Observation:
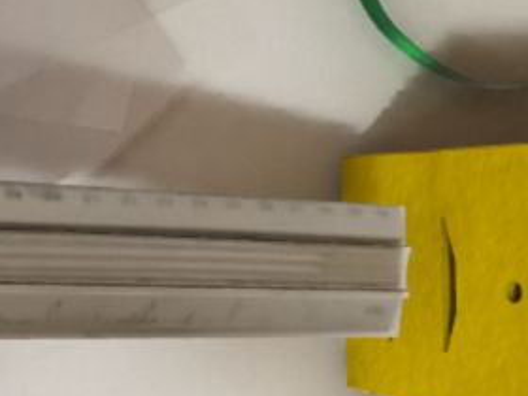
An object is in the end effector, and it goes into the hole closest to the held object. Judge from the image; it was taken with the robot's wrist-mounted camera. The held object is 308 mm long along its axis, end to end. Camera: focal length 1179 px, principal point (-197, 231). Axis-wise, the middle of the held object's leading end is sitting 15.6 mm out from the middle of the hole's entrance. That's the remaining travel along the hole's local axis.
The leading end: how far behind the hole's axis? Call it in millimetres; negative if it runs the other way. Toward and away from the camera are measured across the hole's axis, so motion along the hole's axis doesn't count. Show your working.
Leading end at (403, 271), hole at (448, 285)
Gap along the axis ≈ 15.6 mm
Pushed straight in, it lands at (463, 269)
Its miss has a component of 16.2 px toward the viewer
Scale that way ≈ 2.71 px/mm
Offset = 16.2 / 2.71 = 6.0 mm
Answer: -6.0

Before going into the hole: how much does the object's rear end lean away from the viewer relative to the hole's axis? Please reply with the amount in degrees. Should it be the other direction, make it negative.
-19

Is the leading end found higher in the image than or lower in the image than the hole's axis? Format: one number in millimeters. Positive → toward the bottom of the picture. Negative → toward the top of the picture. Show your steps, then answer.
Leading end at (403, 271), hole at (448, 285)
Gap along the axis ≈ 15.6 mm
Pushed straight in, it lands at (463, 269)
Its miss has a component of 15.8 px toward the top of the picture
Scale that way ≈ 4.09 px/mm
Offset = 15.8 / 4.09 = 3.9 mm
Answer: -3.9

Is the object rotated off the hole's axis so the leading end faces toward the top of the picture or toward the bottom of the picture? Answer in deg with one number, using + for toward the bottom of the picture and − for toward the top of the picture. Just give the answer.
3
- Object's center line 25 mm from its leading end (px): (330, 269)
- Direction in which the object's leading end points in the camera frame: [0.90, 0.03, 0.43]
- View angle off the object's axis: 37°
